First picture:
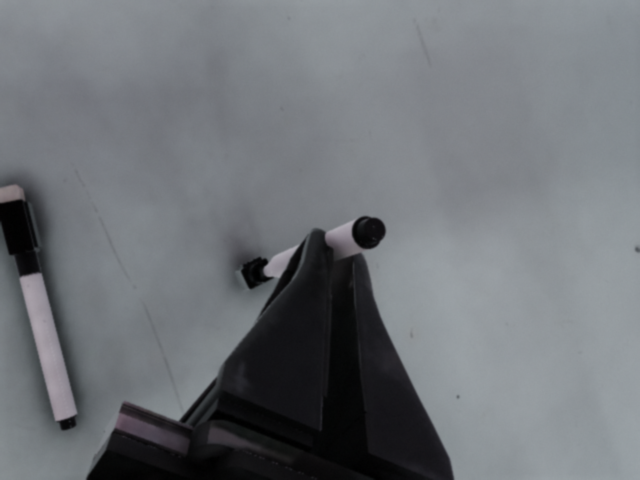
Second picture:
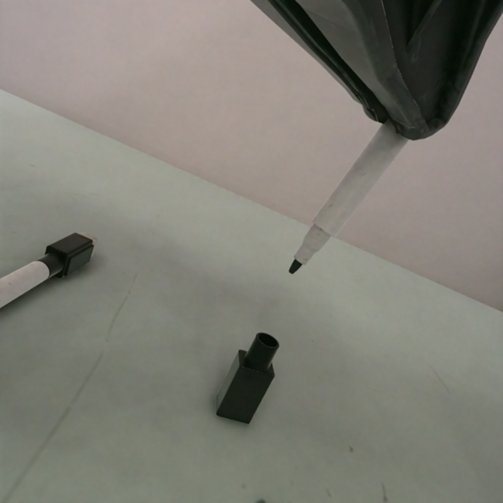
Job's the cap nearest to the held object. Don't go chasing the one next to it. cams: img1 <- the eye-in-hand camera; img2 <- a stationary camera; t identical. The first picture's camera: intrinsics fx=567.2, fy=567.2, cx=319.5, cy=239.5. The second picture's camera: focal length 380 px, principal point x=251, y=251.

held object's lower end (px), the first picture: x=264, y=272
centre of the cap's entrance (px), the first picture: x=261, y=272
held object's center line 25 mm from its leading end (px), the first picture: x=287, y=263
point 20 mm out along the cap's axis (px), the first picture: x=269, y=269
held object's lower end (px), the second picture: x=290, y=273
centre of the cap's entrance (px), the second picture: x=267, y=340
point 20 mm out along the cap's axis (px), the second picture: x=291, y=292
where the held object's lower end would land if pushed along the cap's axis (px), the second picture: x=258, y=337
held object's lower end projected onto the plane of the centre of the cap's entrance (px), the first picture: x=254, y=275
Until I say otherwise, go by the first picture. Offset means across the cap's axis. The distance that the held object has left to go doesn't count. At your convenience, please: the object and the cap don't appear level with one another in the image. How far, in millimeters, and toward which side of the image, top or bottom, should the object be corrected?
Toward the top, 2 mm
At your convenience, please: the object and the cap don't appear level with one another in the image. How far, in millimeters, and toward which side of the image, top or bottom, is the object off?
Toward the bottom, 2 mm
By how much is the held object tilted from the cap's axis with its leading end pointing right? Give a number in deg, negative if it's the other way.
-9
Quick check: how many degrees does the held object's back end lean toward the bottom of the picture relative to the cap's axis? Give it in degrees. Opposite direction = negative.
-4
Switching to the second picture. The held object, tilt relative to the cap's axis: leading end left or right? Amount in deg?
left, 10°
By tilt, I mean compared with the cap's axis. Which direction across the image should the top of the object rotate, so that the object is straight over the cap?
Left
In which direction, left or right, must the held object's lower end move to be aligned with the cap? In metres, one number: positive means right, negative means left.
0.003
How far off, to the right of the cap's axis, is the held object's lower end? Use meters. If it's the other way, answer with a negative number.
-0.003
